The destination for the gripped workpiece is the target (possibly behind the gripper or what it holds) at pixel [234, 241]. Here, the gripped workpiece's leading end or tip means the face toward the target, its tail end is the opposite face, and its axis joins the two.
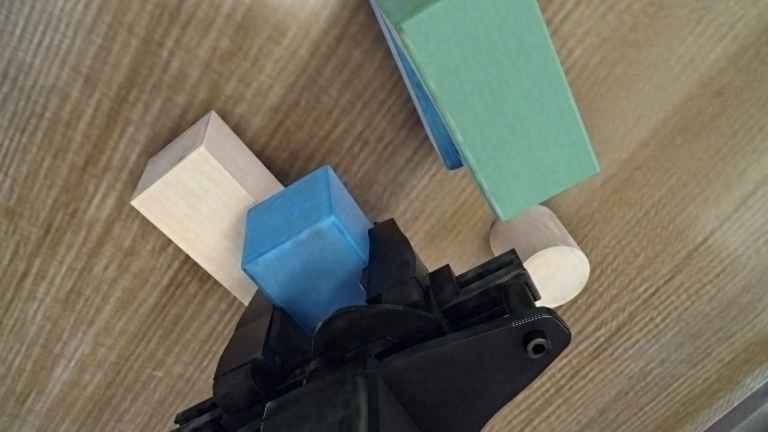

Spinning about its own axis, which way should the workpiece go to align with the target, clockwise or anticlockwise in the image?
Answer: It should go anticlockwise.
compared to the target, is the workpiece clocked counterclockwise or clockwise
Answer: clockwise
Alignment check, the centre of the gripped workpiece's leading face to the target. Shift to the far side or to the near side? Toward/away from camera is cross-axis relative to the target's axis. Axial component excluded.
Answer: Near side
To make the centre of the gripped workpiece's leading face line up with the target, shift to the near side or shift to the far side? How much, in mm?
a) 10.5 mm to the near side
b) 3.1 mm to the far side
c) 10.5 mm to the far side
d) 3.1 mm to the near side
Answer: d
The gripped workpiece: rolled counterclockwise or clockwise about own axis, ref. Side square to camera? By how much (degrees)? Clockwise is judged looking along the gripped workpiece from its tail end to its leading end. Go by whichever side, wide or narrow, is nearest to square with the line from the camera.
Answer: Counterclockwise, 27°
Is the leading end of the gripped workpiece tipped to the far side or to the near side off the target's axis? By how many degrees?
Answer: Near side, 2°
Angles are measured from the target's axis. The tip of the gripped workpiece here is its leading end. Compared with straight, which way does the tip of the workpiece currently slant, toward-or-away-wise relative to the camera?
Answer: Toward the camera
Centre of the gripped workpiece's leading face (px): (340, 254)
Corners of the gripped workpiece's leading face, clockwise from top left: (245, 208), (328, 162), (421, 294), (349, 330)
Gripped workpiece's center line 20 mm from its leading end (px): (344, 295)
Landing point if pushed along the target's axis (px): (339, 249)
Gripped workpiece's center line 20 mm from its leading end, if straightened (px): (345, 293)
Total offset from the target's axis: 33.7 mm
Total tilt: 2°
